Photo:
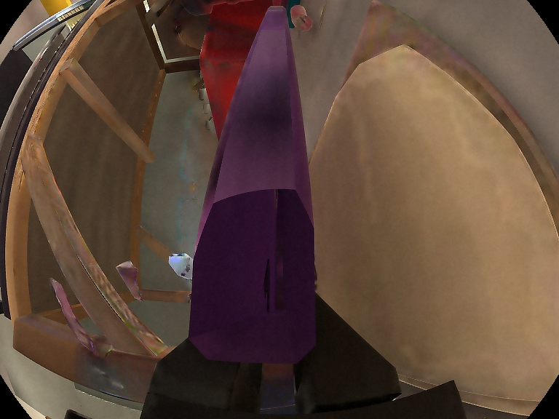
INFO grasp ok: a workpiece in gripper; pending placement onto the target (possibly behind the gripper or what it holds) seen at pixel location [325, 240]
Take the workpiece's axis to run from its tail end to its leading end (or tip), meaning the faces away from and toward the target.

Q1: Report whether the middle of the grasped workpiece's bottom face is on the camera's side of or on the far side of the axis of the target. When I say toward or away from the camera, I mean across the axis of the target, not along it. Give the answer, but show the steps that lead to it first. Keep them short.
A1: Leading end at [286, 201], target at [325, 240]
Gap along the axis ≈ 19.4 mm
Pushed straight on, it lands at [315, 200]
Its miss has a component of 9.0 px away from the camera
Scale that way ≈ 0.49 px/mm
Offset = 9.0 / 0.49 = 18.4 mm
=> far side

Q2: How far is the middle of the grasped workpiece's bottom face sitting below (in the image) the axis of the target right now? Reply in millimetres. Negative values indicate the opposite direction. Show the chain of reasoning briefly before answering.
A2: Leading end at [286, 201], target at [325, 240]
Gap along the axis ≈ 19.4 mm
Pushed straight on, it lands at [315, 200]
Its miss has a component of 40.1 px up in the image
Scale that way ≈ 1.63 px/mm
Offset = 40.1 / 1.63 = 24.6 mm
=> -24.6

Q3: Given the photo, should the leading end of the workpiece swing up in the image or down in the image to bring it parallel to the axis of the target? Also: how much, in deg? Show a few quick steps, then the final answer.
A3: Leading end at [286, 201]
10 mm back along its center line: [270, 201]
If it were straight, that would be at [270, 201]
The difference has a component of 0.4 px up in the image
At about 1.56 px/mm, that's 0.4 / 1.56 = 0.3 mm
Its tail end leans asin(0.3 / 10) = 2° that way, so its leading end points down in the image
=> 2° up

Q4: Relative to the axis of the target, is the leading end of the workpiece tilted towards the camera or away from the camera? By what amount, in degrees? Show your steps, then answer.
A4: If it were straight, the workpiece would be seen about 81° from end-on
It's seen about 89° from end-on
Its tail end leans 89 - 81 = 8° away from the camera, so its leading end points towards the camera
=> 8° towards

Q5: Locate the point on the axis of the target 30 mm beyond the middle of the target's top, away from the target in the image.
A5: [273, 243]

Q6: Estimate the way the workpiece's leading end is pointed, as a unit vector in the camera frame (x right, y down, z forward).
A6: [1.00, 0.00, -0.01]

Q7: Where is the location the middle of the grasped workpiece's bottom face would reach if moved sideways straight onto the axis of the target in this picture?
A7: [292, 242]
